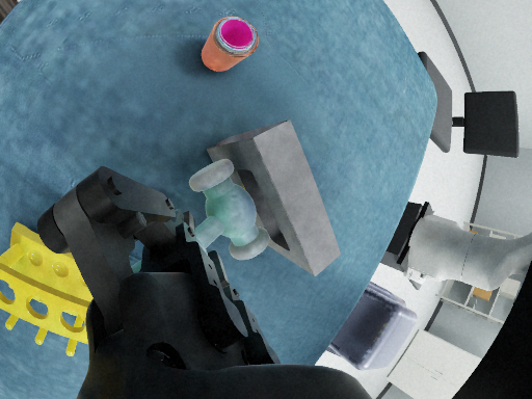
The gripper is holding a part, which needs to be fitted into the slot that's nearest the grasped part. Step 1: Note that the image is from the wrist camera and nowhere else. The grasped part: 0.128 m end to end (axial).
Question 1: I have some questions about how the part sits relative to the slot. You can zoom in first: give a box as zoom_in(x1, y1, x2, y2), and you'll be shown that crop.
zoom_in(120, 70, 350, 300)
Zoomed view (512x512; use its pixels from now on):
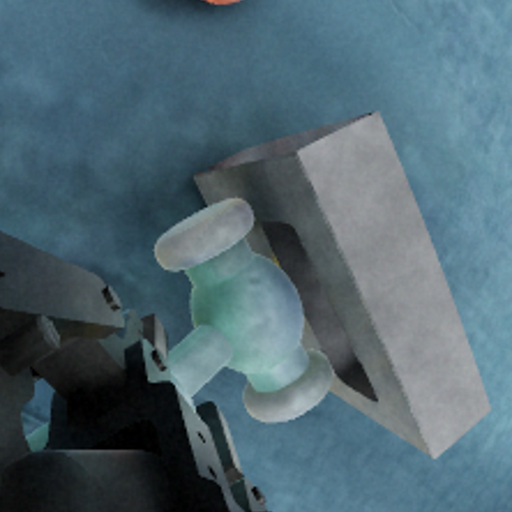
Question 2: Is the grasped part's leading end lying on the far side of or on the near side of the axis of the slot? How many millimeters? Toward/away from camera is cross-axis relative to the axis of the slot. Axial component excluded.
Hard to tell from this view: probably between 7.0 mm to the near side and 5.0 mm to the far side. I'd look again from closer, or from another side.
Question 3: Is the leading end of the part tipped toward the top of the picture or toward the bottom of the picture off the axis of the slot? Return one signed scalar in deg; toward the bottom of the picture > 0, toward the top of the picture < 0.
-9
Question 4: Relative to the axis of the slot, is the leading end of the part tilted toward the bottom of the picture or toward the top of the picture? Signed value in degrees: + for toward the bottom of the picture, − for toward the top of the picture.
-9
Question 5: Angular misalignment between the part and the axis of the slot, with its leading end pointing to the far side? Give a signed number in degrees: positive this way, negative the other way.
23
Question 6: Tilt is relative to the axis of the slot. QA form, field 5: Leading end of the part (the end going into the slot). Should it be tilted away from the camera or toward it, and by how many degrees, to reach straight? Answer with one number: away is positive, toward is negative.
-23°
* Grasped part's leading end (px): (279,284)
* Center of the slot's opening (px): (319,313)
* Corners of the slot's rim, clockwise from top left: (256,220), (295,223), (383,408), (337,379)
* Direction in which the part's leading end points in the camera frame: [0.53, -0.53, 0.66]
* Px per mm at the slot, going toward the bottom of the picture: 2.8
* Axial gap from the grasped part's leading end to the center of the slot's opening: 6.6 mm
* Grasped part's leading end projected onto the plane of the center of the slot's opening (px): (294,275)
